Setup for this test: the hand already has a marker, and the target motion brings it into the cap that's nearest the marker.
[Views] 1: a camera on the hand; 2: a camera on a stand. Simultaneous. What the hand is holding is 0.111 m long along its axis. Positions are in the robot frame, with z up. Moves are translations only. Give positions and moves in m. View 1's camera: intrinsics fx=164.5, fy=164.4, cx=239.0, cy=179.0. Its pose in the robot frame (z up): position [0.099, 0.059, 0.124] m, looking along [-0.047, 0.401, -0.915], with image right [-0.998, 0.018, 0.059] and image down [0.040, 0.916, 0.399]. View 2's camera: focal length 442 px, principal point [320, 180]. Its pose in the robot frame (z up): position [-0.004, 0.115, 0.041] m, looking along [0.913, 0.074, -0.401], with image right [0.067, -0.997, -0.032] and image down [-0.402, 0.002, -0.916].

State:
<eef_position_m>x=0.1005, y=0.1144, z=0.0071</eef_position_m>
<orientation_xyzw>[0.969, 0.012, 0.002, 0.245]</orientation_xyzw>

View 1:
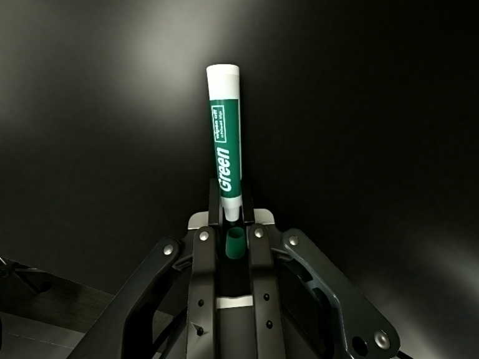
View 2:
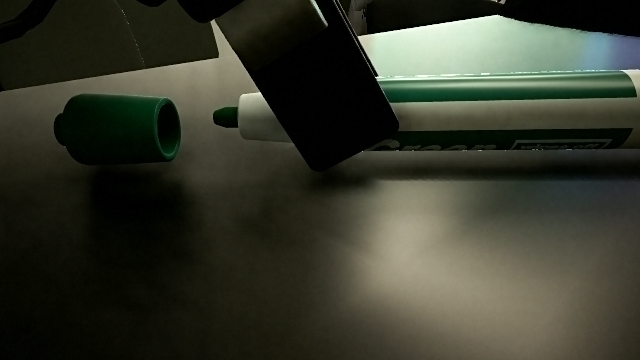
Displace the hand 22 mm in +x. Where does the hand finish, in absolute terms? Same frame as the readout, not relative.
x=0.1225, y=0.1144, z=0.0071
